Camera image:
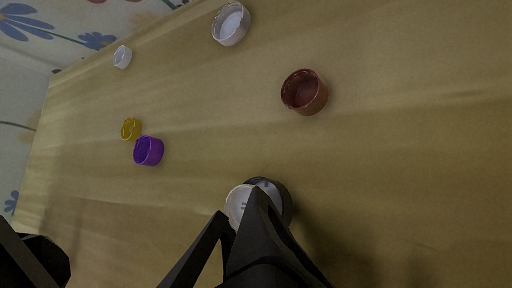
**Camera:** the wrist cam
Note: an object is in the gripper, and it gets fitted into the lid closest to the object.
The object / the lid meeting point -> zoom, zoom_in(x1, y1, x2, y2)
zoom_in(190, 150, 320, 280)
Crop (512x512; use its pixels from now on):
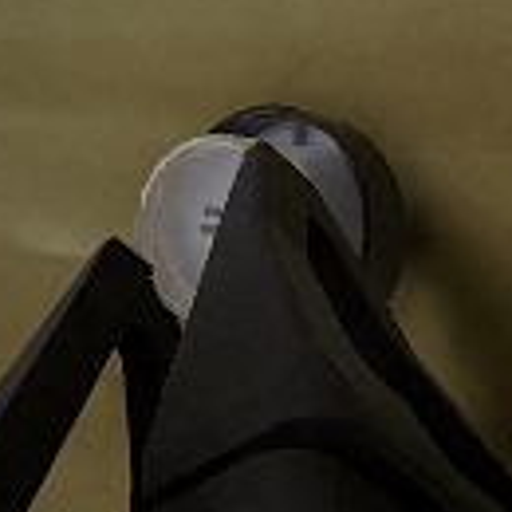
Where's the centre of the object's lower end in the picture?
(244, 228)
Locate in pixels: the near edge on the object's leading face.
(326, 233)
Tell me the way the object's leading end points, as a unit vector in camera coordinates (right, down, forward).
[0.45, 0.19, 0.87]
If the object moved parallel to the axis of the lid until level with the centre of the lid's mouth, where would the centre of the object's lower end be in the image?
(261, 229)
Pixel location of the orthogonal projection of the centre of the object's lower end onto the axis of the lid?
(244, 226)
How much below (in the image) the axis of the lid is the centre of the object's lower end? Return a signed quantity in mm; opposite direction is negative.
0.3
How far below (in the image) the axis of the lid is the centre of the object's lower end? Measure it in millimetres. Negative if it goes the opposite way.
0.3
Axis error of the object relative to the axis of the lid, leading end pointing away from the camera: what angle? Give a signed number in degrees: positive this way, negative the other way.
9
